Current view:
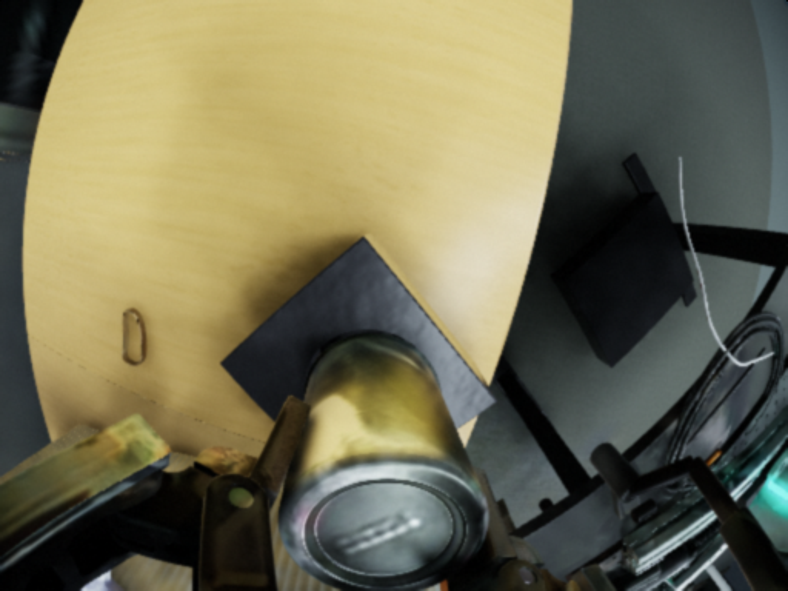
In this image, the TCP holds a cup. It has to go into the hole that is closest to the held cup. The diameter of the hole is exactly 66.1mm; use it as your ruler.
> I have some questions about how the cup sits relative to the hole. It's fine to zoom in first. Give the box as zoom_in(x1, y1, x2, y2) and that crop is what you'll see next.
zoom_in(220, 201, 610, 591)
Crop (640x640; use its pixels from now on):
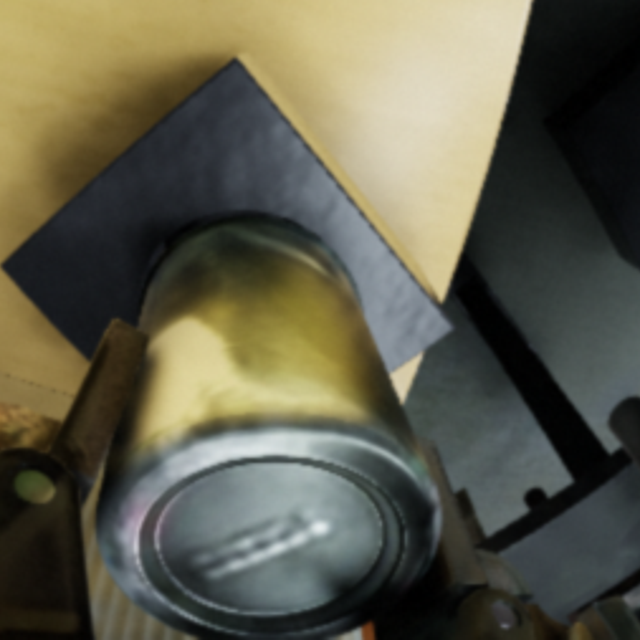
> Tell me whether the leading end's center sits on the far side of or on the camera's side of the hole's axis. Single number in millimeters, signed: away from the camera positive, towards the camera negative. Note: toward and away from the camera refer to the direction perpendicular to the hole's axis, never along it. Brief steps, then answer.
Leading end at (251, 326), hole at (247, 313)
Gap along the axis ≈ 8.0 mm
Pushed straight in, it lands at (252, 313)
Its miss has a component of 1.3 px towards the camera
Scale that way ≈ 2.91 px/mm
Offset = 1.3 / 2.91 = 0.4 mm
So: -0.4
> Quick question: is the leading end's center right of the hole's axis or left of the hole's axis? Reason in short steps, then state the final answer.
Leading end at (251, 326), hole at (247, 313)
Gap along the axis ≈ 8.0 mm
Pushed straight in, it lands at (252, 313)
Its miss has a component of 4.8 px right
Scale that way ≈ 3.36 px/mm
Offset = 4.8 / 3.36 = 1.4 mm
So: Right
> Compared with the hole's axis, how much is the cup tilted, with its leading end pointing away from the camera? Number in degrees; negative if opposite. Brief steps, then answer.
Leading end at (251, 326)
50 mm back along its center line: (259, 413)
If it were straight, that would be at (240, 442)
The difference has a component of 28.4 px towards the camera
At about 3.61 px/mm, that's 28.4 / 3.61 = 7.9 mm
Its rear end leans asin(7.9 / 50) = 9° that way, so its leading end points away from the camera
So: 9
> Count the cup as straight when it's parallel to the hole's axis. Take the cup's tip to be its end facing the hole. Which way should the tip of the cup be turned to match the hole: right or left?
Right
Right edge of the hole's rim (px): (357, 324)
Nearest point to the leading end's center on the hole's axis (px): (246, 327)
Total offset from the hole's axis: 1.5 mm
